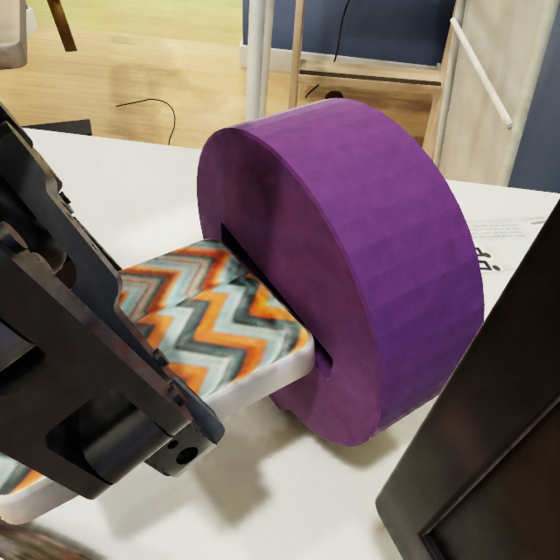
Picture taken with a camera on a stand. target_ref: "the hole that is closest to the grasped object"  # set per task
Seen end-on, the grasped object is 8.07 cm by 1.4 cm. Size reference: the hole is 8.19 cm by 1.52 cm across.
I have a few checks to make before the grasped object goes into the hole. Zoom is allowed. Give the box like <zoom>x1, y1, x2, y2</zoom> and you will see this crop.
<zoom>120, 190, 380, 450</zoom>
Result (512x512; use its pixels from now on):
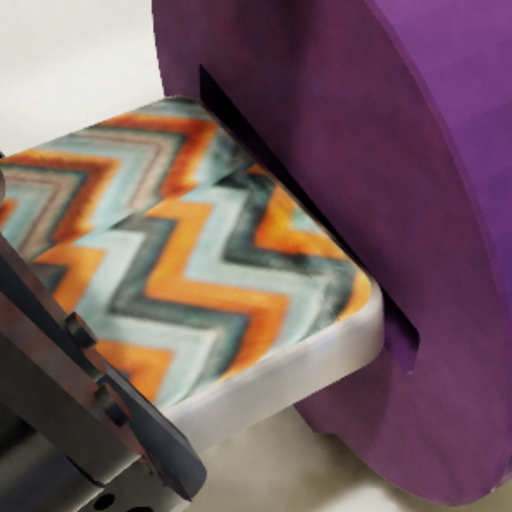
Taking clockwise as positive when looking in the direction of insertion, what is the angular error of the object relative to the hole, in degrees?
-11°
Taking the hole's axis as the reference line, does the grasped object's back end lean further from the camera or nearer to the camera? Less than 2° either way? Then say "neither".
neither
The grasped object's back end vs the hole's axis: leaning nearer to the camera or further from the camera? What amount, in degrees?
1° further
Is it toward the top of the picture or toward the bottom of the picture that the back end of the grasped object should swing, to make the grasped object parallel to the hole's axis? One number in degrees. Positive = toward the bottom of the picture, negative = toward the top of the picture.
0
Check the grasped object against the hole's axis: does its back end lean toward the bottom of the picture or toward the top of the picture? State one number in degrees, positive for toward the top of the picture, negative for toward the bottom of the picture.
0
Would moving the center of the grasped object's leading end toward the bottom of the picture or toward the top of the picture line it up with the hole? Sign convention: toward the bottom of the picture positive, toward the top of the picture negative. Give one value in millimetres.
1.7
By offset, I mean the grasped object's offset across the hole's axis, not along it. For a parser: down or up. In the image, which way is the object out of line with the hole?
up
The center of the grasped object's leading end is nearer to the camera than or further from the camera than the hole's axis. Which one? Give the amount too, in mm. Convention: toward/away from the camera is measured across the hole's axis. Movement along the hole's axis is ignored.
0.7 mm nearer
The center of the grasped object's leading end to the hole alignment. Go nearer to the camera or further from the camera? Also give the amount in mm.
0.7 mm further
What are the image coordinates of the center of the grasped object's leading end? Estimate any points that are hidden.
(282, 203)
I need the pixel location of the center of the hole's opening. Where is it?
(296, 207)
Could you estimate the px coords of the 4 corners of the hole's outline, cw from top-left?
(198, 60), (421, 335), (410, 379), (200, 110)
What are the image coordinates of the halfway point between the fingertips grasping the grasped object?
(62, 343)
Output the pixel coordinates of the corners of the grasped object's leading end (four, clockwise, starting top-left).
(195, 90), (390, 288), (391, 343), (203, 140)
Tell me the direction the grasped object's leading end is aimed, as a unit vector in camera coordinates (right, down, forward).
[0.85, -0.37, 0.38]
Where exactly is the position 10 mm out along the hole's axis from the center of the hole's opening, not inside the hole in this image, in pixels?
(253, 226)
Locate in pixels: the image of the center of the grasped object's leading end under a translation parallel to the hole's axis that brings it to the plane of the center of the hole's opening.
(293, 198)
